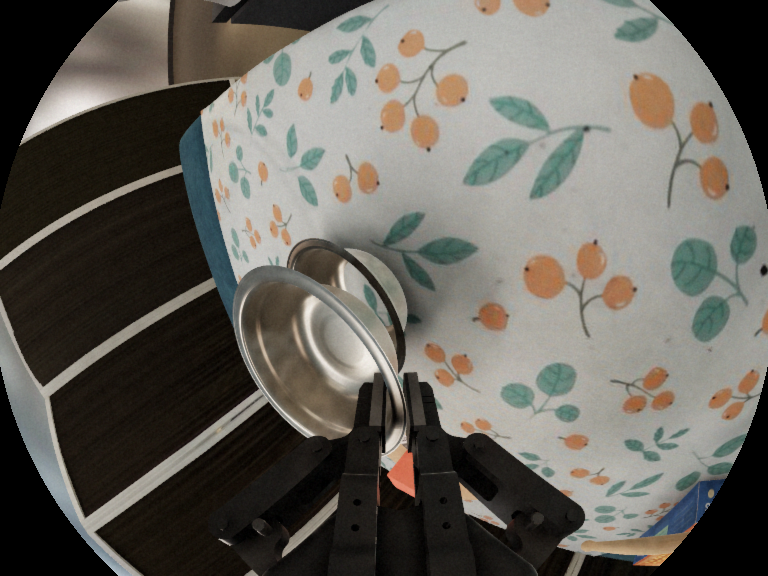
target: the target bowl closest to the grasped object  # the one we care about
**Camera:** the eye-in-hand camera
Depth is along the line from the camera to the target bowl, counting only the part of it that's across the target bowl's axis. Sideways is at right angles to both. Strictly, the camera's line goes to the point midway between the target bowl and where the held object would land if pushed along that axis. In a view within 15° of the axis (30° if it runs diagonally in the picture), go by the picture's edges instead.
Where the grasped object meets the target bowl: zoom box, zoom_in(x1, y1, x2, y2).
zoom_in(260, 170, 580, 490)
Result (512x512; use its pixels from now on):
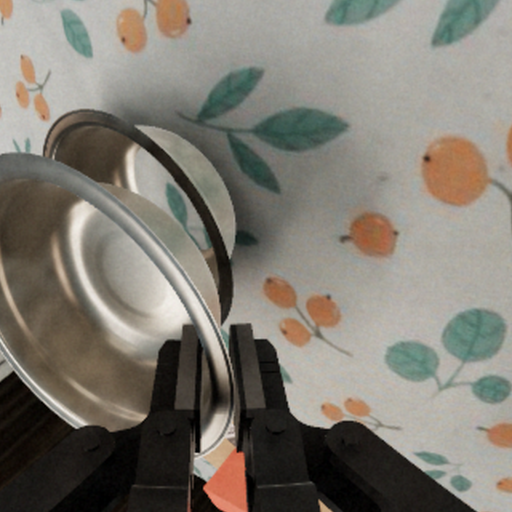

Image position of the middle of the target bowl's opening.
(122, 235)

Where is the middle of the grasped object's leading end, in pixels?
(135, 274)

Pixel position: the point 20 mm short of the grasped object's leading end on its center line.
(106, 298)

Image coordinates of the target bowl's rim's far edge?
(87, 266)

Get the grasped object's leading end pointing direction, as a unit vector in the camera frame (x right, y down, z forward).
[0.47, -0.33, 0.82]

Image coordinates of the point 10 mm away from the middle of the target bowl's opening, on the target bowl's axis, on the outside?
(108, 245)

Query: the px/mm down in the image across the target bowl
2.0

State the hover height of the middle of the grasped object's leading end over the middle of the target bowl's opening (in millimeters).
21.0

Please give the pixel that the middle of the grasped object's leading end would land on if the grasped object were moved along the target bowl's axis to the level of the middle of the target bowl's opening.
(167, 249)

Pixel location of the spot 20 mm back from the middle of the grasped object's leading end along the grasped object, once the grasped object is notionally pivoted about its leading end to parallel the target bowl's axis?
(102, 302)

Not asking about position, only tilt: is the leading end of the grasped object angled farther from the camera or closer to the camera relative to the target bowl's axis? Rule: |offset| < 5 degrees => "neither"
farther

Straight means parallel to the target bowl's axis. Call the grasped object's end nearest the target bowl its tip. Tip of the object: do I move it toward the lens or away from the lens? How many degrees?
Toward the lens, 13°

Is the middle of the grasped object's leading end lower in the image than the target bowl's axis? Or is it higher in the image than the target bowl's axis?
lower

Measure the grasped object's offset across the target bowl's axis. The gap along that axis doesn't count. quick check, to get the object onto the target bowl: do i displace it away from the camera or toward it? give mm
away from the camera, 25.3 mm

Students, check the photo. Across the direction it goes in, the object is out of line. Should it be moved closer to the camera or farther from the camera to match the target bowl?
Farther

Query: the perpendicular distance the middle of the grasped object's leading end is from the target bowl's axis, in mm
31.1

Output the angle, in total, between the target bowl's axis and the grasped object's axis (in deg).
13
